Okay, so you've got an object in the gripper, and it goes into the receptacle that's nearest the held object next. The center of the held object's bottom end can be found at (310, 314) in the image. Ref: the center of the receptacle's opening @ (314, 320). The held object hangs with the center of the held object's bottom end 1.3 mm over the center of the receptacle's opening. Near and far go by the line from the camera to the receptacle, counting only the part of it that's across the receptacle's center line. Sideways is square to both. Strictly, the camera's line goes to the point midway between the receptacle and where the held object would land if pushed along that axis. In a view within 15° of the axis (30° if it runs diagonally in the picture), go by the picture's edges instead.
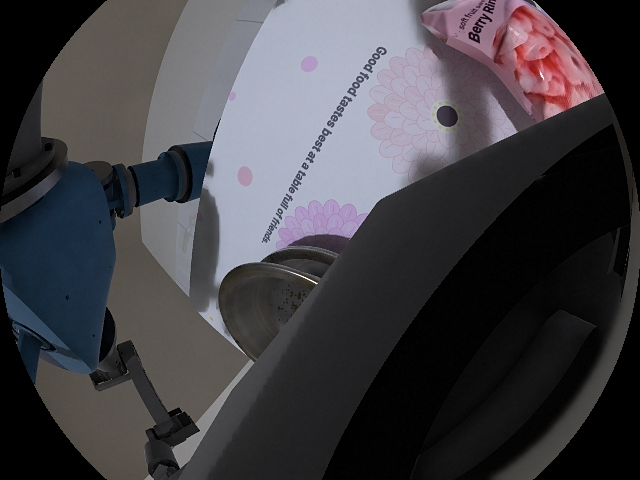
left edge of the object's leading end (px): (274, 290)
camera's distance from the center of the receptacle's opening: 26.7 cm
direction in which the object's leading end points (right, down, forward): [0.38, -0.38, 0.85]
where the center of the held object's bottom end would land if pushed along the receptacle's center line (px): (311, 313)
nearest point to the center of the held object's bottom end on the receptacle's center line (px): (313, 320)
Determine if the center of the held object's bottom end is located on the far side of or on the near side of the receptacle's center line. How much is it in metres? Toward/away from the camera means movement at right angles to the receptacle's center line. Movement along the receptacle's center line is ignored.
near side, 0.007 m
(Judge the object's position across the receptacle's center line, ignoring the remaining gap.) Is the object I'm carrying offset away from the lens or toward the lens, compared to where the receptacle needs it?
It's offset toward the lens.
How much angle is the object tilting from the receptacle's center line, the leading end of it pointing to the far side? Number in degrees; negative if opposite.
0
